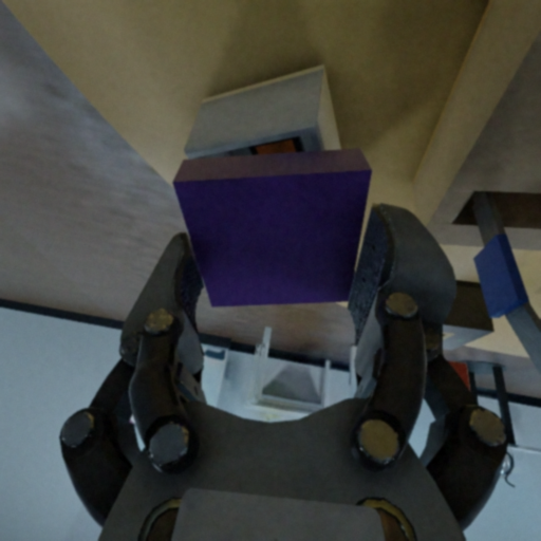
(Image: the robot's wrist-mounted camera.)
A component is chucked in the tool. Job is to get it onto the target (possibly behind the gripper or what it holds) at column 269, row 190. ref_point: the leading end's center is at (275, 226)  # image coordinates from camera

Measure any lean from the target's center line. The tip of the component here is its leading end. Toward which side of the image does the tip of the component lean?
Left
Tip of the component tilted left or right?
Left
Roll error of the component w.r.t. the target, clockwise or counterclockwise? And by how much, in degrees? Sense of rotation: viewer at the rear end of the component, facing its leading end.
clockwise, 15 deg
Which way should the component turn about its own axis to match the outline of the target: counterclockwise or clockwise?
counterclockwise
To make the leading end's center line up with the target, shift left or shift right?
left
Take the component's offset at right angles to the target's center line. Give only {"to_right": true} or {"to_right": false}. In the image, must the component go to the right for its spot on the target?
{"to_right": false}
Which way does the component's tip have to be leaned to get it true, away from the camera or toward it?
Toward
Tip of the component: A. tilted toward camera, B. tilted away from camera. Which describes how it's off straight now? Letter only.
B
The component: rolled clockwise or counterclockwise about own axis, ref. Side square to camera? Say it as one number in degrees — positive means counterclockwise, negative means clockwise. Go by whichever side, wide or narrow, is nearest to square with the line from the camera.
3
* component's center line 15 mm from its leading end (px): (276, 248)
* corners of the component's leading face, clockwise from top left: (182, 159), (361, 147), (343, 275), (216, 281)
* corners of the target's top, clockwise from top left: (182, 153), (316, 124), (342, 221), (240, 231)
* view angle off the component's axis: 36 deg
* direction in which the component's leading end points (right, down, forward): [0.01, -0.69, 0.72]
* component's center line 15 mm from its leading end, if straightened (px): (270, 255)
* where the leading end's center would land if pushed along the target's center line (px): (281, 195)
